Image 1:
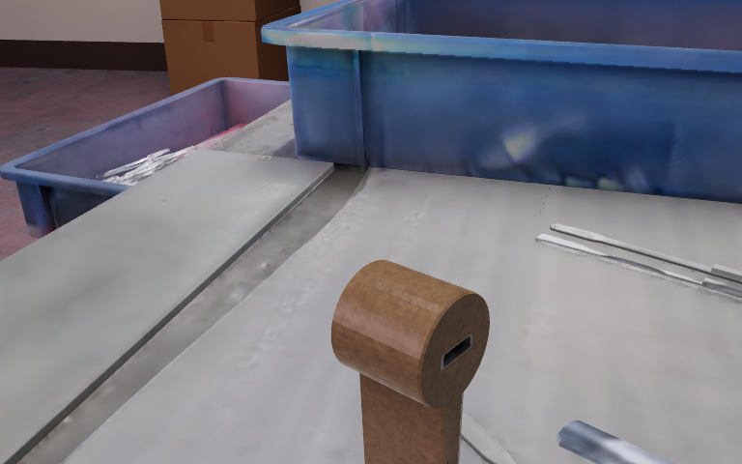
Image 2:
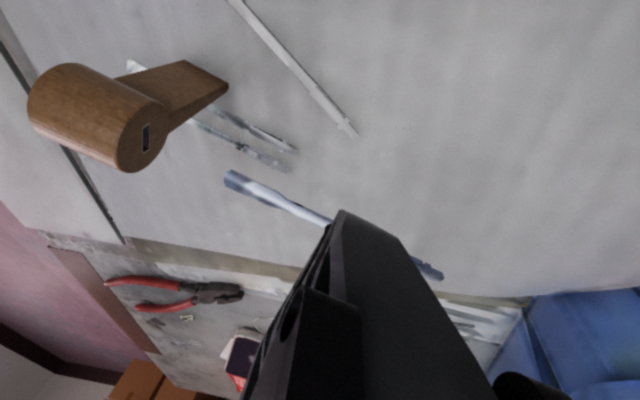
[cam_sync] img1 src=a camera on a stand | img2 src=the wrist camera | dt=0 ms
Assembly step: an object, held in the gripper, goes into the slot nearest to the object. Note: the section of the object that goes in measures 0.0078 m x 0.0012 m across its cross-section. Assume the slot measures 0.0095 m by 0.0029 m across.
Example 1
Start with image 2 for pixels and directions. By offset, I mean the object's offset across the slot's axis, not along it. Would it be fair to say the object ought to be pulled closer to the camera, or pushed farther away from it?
pulled

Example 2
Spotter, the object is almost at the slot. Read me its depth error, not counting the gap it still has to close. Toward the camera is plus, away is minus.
-5.4 mm

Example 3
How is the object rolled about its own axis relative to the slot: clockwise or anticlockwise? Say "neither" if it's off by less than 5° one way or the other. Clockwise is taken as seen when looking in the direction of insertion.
neither

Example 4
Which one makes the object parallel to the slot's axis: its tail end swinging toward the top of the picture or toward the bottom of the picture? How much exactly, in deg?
0°

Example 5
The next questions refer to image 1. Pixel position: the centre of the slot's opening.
(457, 351)

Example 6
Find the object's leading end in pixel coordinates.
(562, 429)

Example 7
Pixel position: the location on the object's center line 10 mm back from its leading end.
(616, 453)

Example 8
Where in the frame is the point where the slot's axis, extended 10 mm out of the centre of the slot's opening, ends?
(500, 369)

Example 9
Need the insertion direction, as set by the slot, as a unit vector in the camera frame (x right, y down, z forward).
[-0.76, -0.26, 0.59]

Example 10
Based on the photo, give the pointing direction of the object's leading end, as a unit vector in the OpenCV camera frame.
[-0.76, -0.26, 0.59]

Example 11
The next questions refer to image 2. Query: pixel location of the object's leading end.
(224, 176)

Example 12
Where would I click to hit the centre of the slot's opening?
(146, 139)

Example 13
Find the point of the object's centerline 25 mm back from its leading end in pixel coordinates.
(288, 206)

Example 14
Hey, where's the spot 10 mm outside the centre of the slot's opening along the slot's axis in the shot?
(176, 153)

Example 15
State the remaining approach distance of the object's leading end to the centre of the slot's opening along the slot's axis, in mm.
25.5 mm

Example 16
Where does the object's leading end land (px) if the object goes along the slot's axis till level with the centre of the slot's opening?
(153, 143)

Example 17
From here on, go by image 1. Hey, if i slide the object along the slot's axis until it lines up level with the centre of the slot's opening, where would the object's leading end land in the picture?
(445, 375)
